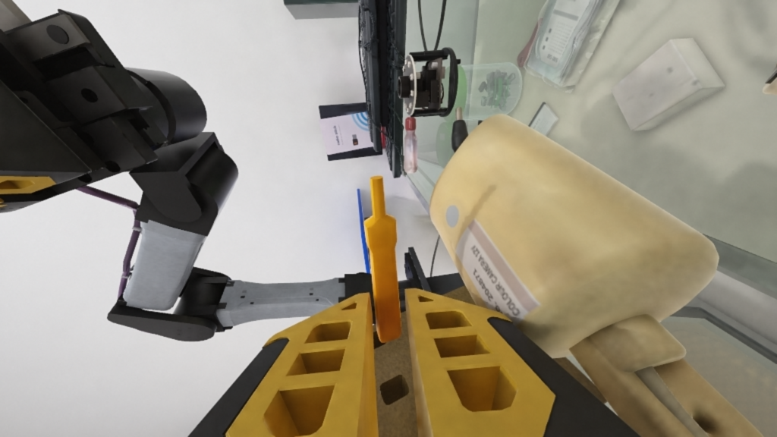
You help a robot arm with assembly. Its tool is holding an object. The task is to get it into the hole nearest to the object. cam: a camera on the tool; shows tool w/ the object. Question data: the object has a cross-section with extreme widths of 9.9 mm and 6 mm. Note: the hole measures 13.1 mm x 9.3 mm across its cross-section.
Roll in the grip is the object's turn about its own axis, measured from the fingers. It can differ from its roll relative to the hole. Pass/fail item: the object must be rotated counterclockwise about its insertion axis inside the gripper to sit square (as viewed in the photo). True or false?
False
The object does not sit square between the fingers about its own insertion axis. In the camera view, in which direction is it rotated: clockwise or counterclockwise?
Counterclockwise
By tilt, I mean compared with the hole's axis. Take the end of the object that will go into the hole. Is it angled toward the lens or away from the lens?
Toward the lens
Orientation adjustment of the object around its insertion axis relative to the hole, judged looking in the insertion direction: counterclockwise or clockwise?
counterclockwise
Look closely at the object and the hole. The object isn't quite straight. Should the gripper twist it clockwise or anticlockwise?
anticlockwise
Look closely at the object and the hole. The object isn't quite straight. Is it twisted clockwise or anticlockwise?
clockwise
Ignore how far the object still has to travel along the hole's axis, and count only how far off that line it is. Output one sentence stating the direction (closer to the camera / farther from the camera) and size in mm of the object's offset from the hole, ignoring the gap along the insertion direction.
The object is 6.4 mm farther from the camera.
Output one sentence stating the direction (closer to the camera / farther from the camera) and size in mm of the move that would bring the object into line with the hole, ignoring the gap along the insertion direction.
Move it 6.4 mm closer to the camera.
